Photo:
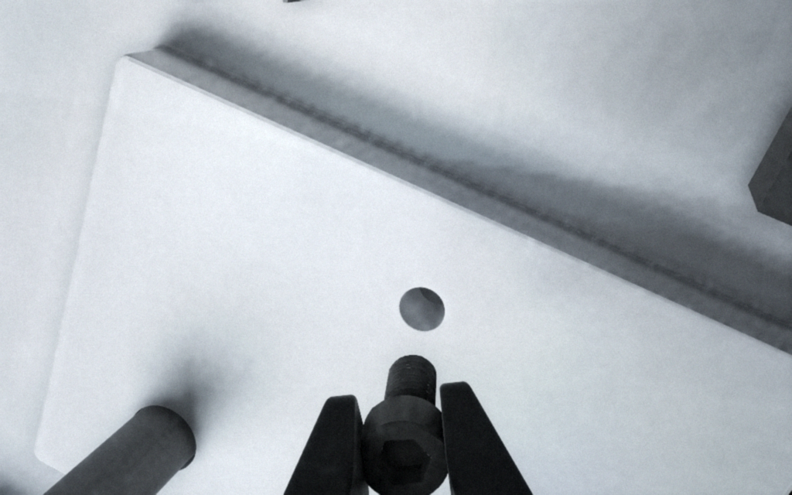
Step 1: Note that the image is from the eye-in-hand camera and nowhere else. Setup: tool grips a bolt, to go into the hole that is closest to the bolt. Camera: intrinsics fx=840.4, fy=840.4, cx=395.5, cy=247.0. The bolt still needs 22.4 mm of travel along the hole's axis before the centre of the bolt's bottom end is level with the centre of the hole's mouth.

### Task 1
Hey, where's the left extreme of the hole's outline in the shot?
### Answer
[399, 306]
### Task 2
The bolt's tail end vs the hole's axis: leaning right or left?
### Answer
Right
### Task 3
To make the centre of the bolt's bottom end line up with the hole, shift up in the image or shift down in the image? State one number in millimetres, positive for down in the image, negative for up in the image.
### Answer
-2.5
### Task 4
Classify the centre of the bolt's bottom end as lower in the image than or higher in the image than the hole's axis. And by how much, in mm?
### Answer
Lower, 2.5 mm
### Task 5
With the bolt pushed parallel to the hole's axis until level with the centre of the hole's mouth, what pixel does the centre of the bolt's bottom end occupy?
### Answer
[443, 323]
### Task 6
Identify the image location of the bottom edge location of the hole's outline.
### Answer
[421, 330]
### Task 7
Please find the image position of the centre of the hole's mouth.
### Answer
[421, 309]
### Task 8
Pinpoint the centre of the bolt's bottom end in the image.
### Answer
[412, 375]
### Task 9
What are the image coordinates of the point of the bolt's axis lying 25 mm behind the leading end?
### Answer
[404, 450]
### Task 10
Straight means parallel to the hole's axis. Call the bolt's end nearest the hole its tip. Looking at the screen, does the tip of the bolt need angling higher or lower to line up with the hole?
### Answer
Higher
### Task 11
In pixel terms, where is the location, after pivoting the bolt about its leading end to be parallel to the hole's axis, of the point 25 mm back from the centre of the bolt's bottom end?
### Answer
[365, 454]
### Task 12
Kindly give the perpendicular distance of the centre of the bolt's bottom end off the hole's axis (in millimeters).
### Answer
5.1 mm
